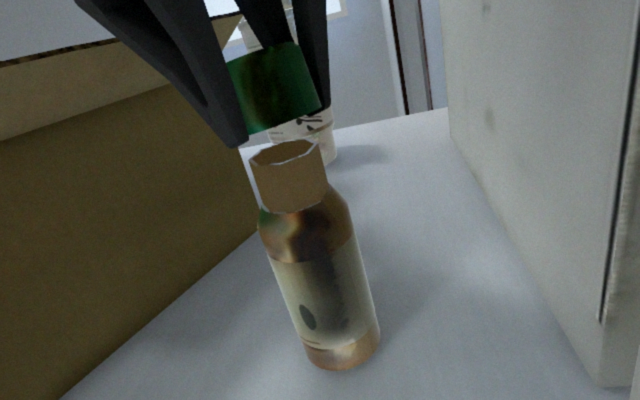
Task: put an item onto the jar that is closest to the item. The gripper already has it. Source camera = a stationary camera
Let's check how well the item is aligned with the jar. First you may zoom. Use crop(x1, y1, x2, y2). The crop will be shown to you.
crop(180, 40, 360, 220)
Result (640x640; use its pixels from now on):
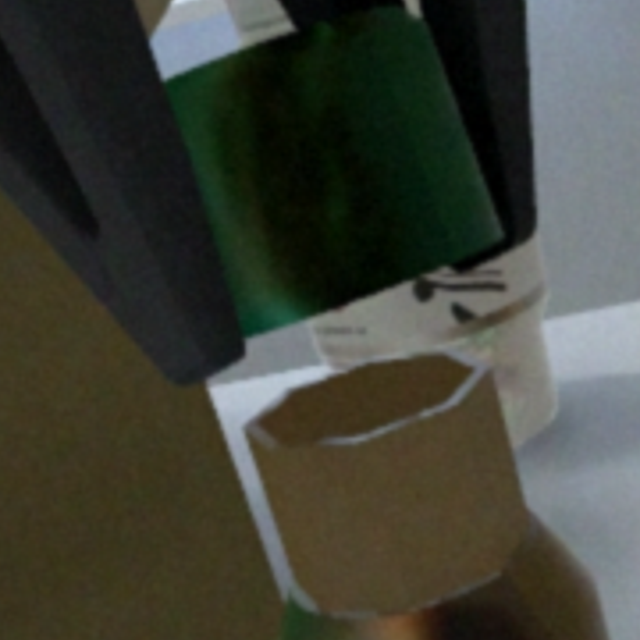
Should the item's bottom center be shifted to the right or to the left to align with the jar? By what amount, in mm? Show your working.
Bottom at [351, 291], jar at [364, 395]
Gap along the axis ≈ 11.5 mm
Pushed straight on, it lands at [382, 399]
Its miss has a component of 16.3 px to the right
Scale that way ≈ 9.66 px/mm
Offset = 16.3 / 9.66 = 1.7 mm
=> Left, 1.7 mm
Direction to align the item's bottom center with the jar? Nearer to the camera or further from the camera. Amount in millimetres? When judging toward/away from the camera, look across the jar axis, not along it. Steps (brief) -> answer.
Bottom at [351, 291], jar at [364, 395]
Gap along the axis ≈ 11.5 mm
Pushed straight on, it lands at [382, 399]
Its miss has a component of 9.0 px nearer to the camera
Scale that way ≈ 2.83 px/mm
Offset = 9.0 / 2.83 = 3.2 mm
=> Further, 3.2 mm
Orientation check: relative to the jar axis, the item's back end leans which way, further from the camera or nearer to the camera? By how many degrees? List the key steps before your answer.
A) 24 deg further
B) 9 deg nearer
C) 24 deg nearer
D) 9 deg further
If it were straight, the item would be seen about 77° from end-on
It's seen about 86° from end-on
Its back end leans 86 - 77 = 9° further from the camera, so its bottom points nearer to the camera
=> D
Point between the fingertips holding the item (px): [362, 312]
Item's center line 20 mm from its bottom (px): [274, 89]
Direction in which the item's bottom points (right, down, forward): [0.33, 0.90, 0.28]
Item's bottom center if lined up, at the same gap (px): [332, 289]
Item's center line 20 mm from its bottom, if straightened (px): [290, 84]
